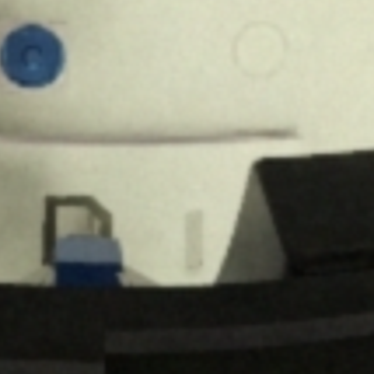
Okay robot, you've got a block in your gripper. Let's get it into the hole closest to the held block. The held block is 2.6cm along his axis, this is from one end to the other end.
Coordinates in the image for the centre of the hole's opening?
(77, 244)

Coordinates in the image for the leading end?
(85, 270)

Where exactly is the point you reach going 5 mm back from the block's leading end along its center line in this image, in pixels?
(85, 277)

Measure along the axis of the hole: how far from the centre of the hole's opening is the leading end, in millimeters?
Unclear from nearly end-on: roughly 10 to 31 mm. A side view would help.

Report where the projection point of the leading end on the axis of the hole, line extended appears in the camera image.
(83, 260)

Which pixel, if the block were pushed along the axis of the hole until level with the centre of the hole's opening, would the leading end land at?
(79, 252)

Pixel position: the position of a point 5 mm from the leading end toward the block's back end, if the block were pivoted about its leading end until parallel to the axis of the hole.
(87, 276)

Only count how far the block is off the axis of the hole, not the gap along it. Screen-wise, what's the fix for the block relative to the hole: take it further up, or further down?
Take it further up on the screen.

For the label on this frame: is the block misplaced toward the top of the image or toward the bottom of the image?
Bottom

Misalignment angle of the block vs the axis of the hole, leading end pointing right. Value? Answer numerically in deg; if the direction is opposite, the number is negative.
5
